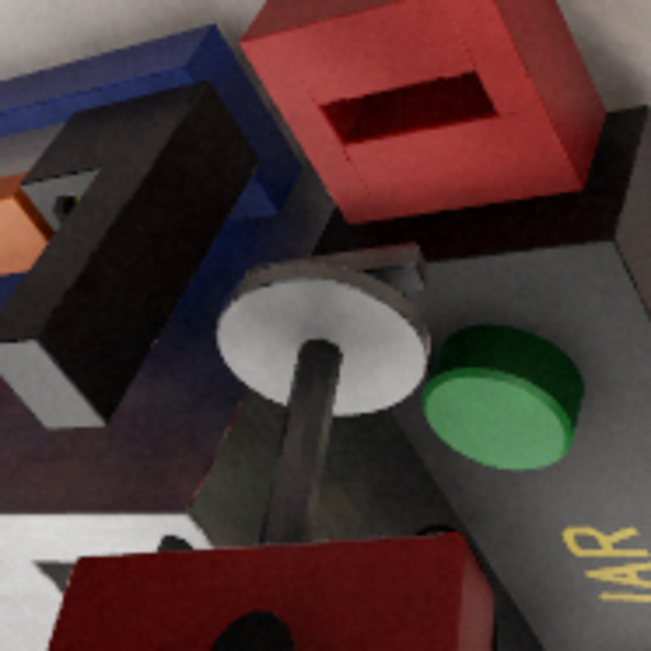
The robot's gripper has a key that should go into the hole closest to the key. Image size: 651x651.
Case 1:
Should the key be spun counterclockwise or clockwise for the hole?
Counterclockwise
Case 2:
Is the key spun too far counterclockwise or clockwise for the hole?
Clockwise
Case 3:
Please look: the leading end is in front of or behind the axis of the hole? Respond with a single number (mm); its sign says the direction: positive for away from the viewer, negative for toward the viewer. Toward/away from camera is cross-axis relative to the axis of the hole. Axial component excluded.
-2.6
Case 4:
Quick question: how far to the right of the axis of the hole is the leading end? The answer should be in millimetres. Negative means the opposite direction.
0.6
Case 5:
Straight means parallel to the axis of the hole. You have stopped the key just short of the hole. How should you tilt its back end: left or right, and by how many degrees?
Left, 11°
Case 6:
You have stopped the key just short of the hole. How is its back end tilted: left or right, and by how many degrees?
Right, 11°
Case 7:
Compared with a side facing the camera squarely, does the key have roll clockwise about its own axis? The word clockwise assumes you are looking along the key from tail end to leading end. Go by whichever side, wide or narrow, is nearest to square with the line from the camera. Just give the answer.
No
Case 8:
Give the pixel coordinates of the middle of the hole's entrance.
[405, 110]
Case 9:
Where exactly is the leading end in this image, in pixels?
[338, 260]
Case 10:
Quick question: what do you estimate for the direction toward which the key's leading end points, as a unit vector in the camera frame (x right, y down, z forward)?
[0.15, -0.68, 0.72]
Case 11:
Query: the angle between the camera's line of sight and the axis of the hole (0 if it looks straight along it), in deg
43 degrees
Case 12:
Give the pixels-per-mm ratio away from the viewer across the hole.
4.9
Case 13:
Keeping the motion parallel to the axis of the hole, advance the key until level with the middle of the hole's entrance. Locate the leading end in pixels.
[414, 100]
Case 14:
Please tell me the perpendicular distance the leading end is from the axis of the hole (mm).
2.7 mm
